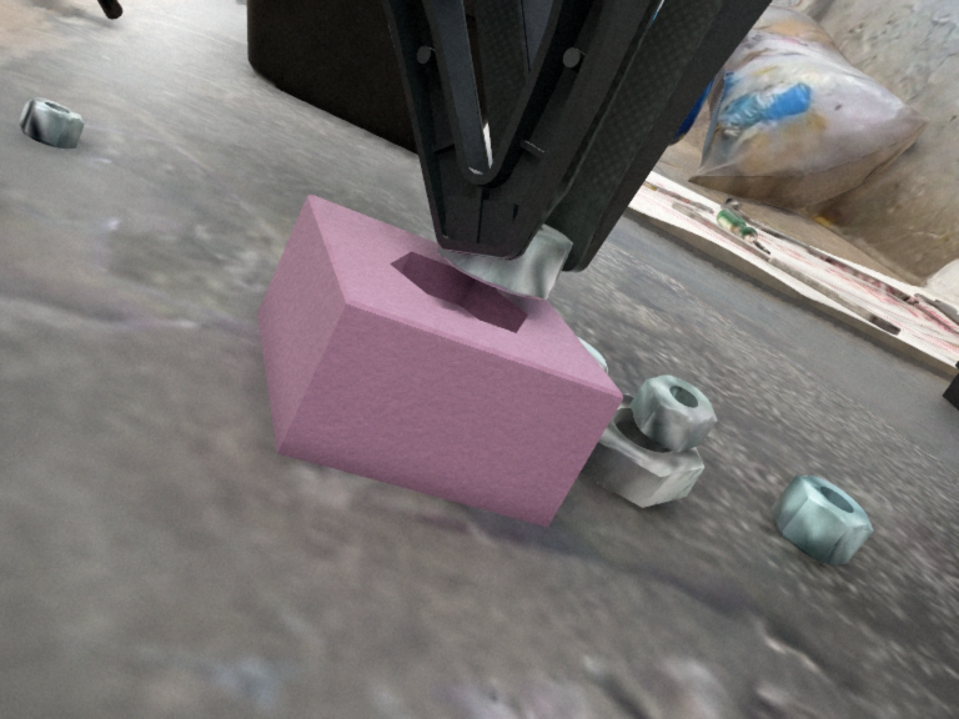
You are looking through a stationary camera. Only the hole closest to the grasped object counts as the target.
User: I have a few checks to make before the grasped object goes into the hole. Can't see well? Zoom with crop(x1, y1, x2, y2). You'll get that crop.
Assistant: crop(310, 170, 590, 450)
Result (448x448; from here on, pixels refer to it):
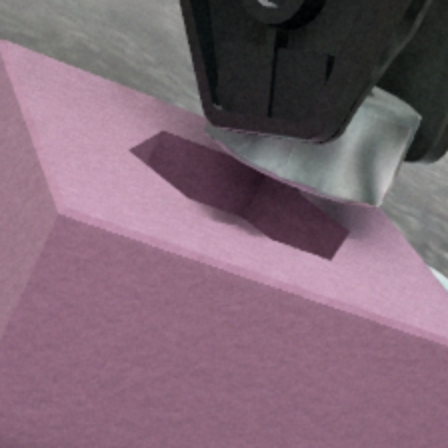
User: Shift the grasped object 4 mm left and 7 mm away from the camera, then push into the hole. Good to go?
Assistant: No. That move goes the wrong way. Tilt the grasped object's top 5 deg right and 3 deg towards the camera, pivoting on its bottom. Move the grasped object 4 mm left and 7 mm towards the camera. Then slide it straight in.
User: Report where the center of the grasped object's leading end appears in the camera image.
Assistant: (296, 169)
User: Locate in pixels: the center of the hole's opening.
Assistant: (243, 192)
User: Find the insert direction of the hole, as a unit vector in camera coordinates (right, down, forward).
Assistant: [-0.44, 0.84, 0.32]
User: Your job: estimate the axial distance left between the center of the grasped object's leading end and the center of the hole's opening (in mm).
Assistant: 3 mm
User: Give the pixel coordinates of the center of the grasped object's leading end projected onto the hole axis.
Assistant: (255, 168)
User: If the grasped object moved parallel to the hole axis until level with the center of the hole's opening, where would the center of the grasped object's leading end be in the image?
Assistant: (284, 192)
